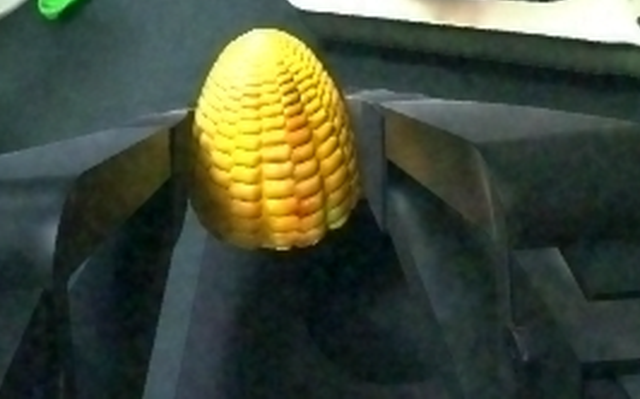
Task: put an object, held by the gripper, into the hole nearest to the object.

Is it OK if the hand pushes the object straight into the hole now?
Not yet. Tilt the object's upper end 8° left and 9° towards the camera, pivoting on its leading end. Move the object 20.1 mm right and 11.3 mm towards the camera. Then push it straight in.
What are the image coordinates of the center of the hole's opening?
(385, 276)
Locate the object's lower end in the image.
(275, 183)
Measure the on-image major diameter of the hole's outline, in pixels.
195
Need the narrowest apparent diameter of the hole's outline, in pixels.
180
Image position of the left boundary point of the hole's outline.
(296, 298)
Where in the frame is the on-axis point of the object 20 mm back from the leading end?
(268, 107)
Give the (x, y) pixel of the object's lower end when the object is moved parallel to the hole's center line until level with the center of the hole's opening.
(293, 250)
